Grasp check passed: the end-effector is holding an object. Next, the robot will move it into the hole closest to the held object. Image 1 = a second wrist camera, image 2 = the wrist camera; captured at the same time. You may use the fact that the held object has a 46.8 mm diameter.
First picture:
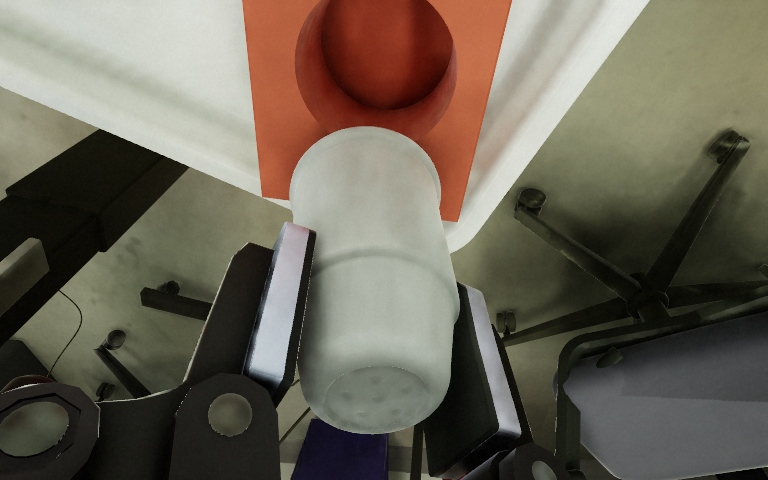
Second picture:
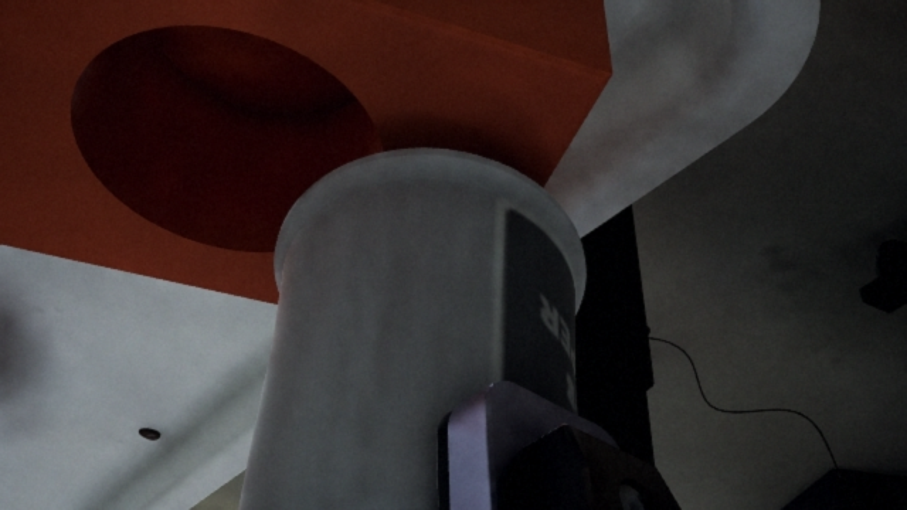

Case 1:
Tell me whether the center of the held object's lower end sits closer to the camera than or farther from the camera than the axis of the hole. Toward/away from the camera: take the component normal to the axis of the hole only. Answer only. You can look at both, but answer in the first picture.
farther
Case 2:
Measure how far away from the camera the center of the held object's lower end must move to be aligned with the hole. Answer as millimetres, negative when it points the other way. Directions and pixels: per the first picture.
-32.2
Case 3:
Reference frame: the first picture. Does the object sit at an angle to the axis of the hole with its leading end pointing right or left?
left
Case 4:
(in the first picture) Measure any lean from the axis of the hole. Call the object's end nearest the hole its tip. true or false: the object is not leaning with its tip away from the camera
false
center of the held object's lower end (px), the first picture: (365, 197)
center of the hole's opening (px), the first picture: (375, 74)
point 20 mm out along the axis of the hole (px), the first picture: (366, 97)
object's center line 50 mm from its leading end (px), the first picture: (372, 310)
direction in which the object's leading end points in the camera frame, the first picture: [-0.06, -0.58, 0.81]
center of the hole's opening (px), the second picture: (231, 154)
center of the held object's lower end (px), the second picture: (430, 272)
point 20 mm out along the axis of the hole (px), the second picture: (202, 253)
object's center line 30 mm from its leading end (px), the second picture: (417, 433)
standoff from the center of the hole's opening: 14.8 mm
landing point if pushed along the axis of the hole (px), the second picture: (435, 201)
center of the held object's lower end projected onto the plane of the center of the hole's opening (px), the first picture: (371, 174)
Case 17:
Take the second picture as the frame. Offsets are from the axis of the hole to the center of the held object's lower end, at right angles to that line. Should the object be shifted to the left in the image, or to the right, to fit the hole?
It should be shifted to the left.
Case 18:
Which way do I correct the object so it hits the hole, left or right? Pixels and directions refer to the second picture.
left
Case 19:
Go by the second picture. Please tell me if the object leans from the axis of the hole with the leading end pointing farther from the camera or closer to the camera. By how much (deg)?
farther, 9 deg
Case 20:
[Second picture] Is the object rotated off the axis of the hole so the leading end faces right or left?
right
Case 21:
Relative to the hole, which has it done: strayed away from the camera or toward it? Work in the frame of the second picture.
away
